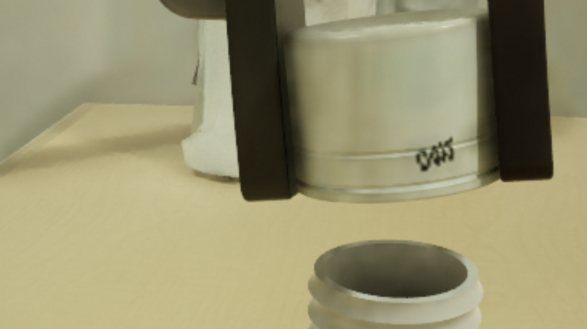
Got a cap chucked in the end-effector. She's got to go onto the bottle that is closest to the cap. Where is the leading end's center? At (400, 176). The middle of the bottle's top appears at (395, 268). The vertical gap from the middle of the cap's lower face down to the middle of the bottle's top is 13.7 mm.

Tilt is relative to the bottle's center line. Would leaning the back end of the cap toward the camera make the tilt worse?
No
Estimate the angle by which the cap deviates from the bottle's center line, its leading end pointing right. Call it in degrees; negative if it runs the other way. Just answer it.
+7
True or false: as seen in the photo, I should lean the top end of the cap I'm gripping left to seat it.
False
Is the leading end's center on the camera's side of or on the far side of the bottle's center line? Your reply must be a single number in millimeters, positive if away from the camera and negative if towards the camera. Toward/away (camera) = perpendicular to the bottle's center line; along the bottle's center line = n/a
+3
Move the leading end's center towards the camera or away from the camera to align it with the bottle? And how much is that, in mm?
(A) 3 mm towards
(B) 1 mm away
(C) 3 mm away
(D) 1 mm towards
A
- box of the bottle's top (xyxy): [313, 239, 479, 302]
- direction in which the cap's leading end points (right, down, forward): [0.12, 0.95, 0.27]
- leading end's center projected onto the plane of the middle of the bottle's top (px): (396, 260)
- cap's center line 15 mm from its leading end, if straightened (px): (404, 78)
